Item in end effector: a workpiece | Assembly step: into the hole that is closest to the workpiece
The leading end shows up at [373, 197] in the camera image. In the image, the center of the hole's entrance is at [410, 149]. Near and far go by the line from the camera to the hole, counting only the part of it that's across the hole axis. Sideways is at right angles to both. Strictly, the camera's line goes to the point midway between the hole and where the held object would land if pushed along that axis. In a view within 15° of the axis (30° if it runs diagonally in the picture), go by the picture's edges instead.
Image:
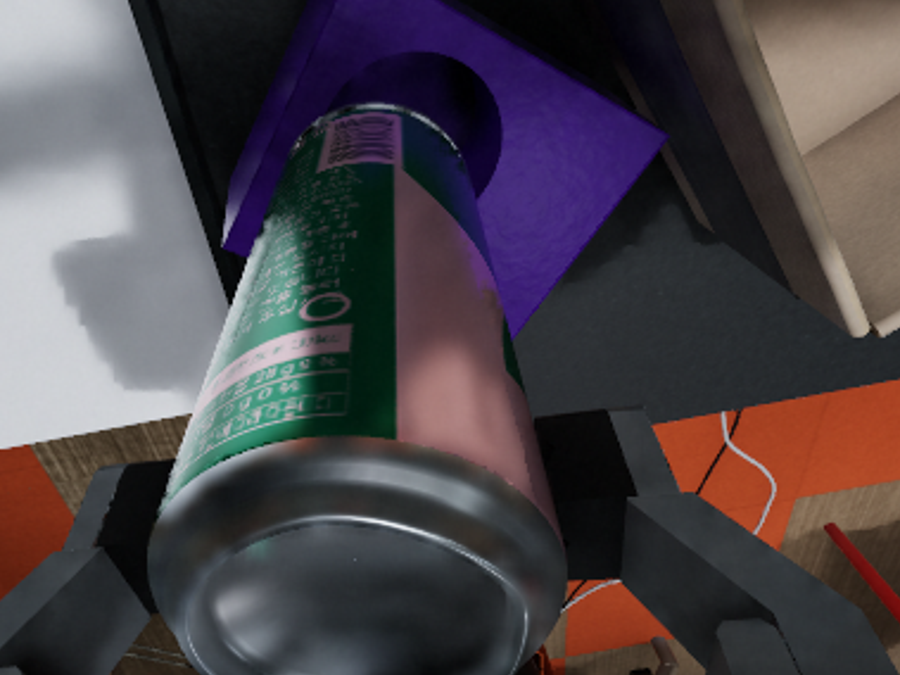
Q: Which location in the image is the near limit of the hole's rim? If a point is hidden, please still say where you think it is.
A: [379, 59]

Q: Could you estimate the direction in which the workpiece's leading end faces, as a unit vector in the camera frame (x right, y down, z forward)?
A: [0.06, -0.57, 0.82]

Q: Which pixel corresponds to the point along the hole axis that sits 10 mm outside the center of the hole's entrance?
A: [416, 162]

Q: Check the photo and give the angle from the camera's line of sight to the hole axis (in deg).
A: 22°

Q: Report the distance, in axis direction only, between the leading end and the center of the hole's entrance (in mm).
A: 24 mm

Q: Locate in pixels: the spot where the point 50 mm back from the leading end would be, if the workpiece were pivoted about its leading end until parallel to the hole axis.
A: [401, 291]

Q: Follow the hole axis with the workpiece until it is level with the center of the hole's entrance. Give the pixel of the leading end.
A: [364, 165]

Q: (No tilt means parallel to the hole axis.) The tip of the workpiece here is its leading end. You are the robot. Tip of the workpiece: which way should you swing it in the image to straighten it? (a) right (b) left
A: b

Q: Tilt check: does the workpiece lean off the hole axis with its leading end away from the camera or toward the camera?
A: away
